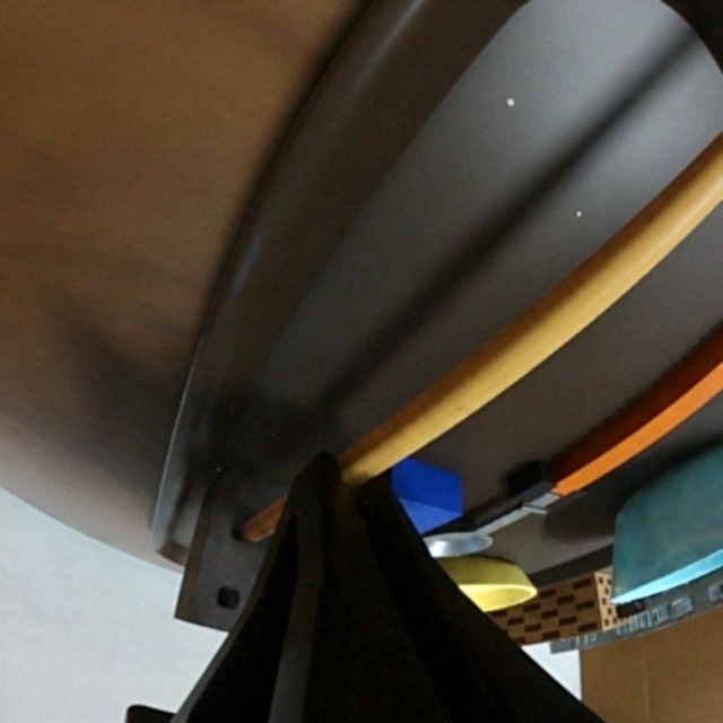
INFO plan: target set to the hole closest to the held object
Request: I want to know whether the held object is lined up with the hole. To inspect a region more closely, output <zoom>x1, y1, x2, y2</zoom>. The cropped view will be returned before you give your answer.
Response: <zoom>190, 490, 310, 610</zoom>
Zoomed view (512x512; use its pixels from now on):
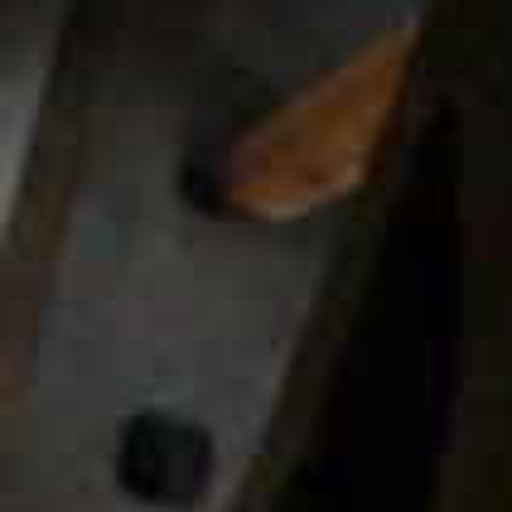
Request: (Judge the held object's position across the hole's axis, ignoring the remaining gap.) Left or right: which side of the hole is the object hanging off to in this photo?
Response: right
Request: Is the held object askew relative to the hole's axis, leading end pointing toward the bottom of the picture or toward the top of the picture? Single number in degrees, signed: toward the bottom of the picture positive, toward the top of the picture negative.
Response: 1
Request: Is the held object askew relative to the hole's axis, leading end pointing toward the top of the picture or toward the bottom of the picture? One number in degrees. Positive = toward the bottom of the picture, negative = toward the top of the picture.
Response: 1
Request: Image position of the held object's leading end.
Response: (263, 179)
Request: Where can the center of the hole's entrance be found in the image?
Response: (222, 175)
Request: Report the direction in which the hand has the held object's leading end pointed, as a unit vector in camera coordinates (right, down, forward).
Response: [-0.56, 0.57, 0.60]
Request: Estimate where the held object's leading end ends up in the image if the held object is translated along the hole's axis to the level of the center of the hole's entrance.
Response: (260, 180)
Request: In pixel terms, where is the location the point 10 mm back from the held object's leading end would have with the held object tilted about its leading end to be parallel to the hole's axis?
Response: (302, 156)
